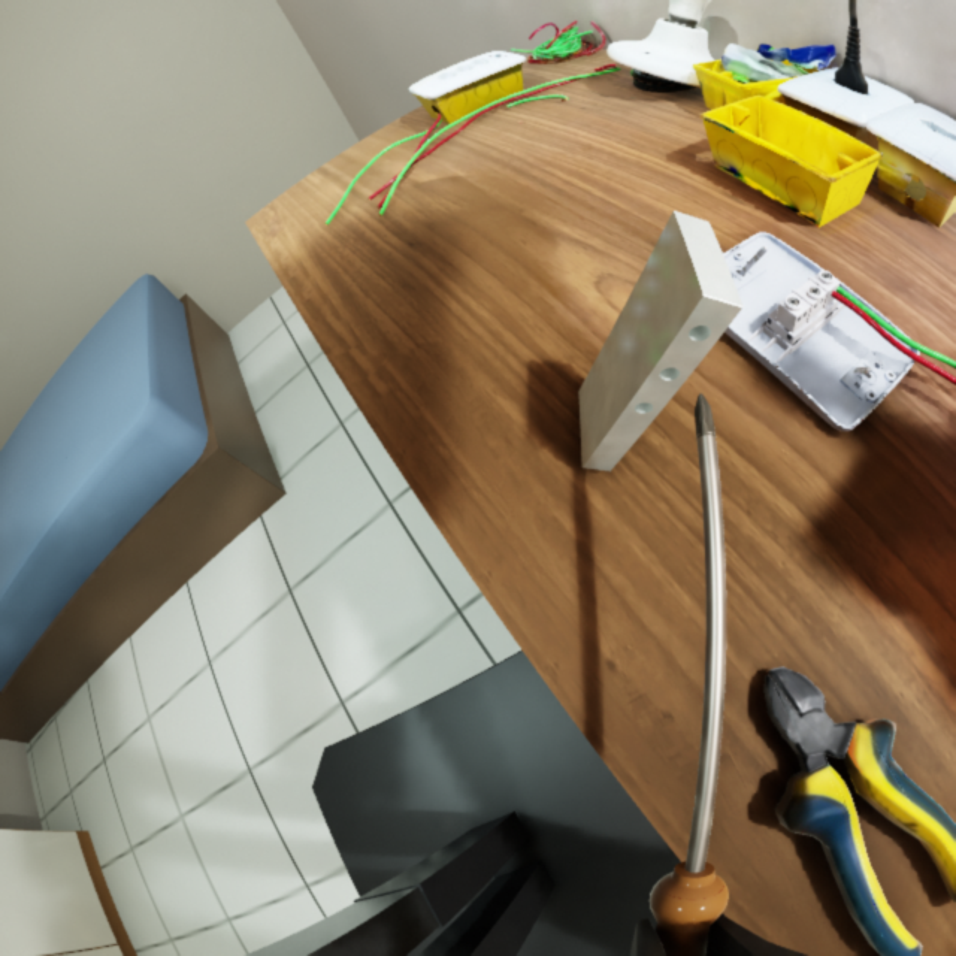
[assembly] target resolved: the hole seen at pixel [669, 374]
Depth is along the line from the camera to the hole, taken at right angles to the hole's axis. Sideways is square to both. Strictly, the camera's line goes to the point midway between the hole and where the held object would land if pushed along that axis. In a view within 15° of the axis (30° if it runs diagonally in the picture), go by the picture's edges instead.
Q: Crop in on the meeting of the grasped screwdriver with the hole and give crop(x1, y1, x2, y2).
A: crop(630, 320, 780, 470)
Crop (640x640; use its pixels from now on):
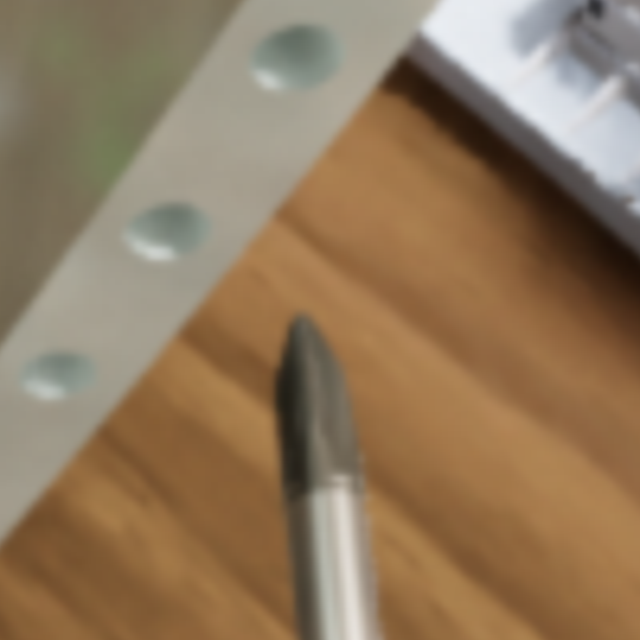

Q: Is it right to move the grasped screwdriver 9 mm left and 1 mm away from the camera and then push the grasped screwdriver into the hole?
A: No. Tilt the grasped screwdriver's back end 3 degrees right and 8 degrees towards the camera, pivoting on its leading end. Then make that move, and guide it straight in.

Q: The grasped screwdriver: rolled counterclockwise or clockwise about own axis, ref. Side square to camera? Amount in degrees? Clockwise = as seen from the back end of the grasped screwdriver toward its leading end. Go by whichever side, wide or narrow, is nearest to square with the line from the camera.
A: Unclear from this view: somewhere between 59 degrees clockwise and 26 degrees clockwise. I'd look again from closer, or from another side.
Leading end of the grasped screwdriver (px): [301, 315]
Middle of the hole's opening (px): [168, 231]
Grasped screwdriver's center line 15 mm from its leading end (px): [324, 505]
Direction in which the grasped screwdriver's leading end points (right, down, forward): [0.05, -0.96, 0.29]
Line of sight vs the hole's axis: 54 degrees
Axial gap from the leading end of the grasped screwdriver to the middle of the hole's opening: 10 mm
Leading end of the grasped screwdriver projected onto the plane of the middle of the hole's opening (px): [277, 206]
